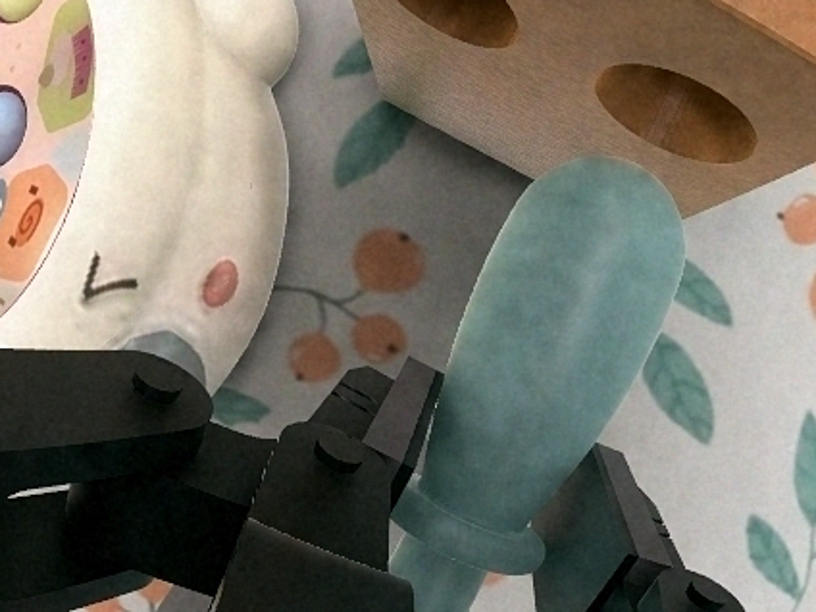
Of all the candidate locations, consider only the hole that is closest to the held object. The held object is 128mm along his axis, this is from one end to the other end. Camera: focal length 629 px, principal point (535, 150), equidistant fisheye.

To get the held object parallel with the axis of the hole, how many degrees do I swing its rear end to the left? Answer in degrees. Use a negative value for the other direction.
2

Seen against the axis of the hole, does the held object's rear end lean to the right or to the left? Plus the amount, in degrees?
right, 2°

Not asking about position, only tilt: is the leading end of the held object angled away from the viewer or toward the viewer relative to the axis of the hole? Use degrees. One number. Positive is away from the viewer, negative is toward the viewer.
4

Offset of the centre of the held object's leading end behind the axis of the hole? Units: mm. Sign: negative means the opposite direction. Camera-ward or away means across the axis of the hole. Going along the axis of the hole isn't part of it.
-0.2

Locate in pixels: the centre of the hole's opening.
(674, 117)

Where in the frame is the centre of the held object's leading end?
(630, 168)

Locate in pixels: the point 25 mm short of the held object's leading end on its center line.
(572, 296)

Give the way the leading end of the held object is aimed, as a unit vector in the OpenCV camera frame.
[0.43, -0.83, 0.35]

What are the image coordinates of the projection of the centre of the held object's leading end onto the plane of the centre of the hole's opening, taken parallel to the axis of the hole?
(657, 109)

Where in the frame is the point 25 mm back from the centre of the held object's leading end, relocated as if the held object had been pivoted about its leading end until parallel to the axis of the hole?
(568, 296)
